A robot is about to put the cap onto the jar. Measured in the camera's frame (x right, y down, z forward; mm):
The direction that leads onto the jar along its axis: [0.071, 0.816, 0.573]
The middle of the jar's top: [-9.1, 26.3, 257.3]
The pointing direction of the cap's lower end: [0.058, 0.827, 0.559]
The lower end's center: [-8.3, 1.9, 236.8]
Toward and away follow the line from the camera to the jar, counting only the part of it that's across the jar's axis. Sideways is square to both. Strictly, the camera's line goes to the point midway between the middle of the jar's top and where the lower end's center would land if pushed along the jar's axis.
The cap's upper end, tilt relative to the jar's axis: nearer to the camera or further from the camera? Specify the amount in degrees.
1.0 degrees further
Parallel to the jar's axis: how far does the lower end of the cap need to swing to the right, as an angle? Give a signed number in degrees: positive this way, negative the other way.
0.8
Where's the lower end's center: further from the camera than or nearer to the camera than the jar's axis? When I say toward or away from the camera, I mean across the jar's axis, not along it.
nearer
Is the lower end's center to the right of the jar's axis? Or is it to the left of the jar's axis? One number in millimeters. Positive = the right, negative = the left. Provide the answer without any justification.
2.8
